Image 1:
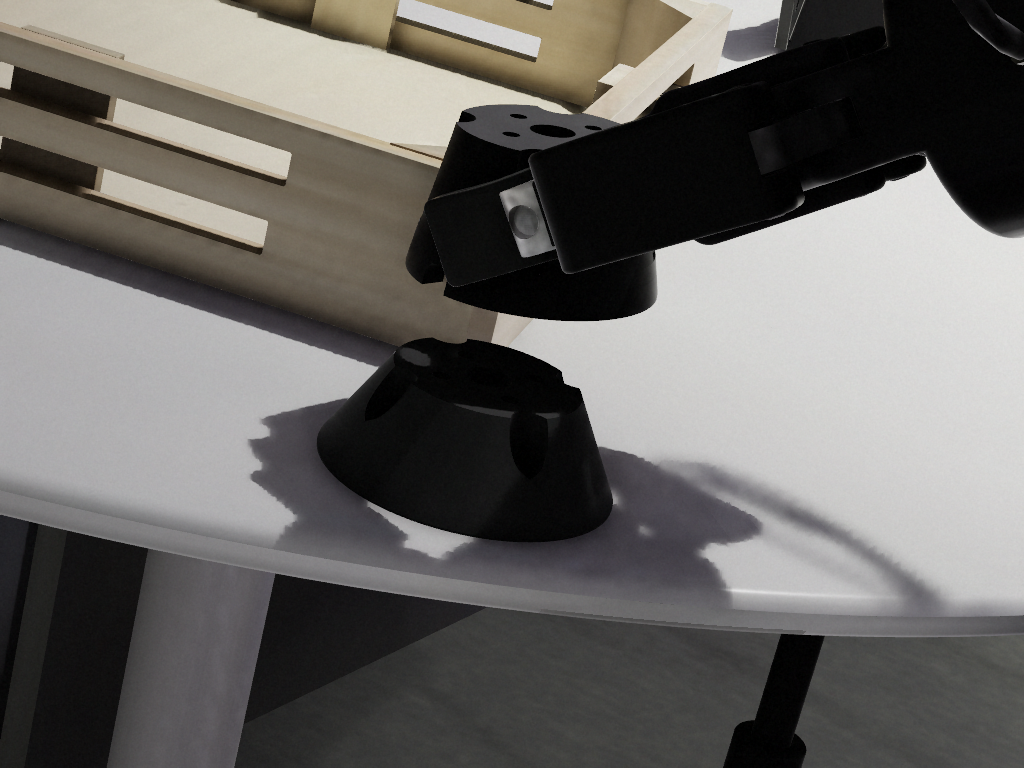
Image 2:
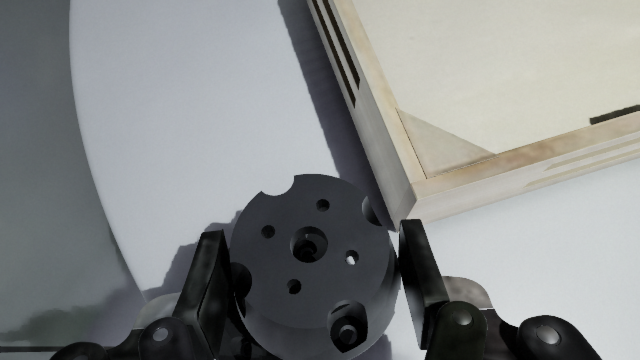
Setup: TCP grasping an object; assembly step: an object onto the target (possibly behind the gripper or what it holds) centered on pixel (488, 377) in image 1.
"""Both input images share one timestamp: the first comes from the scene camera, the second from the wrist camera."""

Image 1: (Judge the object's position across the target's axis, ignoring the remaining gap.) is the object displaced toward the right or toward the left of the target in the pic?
toward the right

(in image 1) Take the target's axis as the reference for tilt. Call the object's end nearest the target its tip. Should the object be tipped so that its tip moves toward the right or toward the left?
Its tip should move toward the left.

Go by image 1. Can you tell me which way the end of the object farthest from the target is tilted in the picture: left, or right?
Left

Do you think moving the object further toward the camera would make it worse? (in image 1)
No

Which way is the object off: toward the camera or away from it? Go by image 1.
Away from the camera, 19.3 mm.
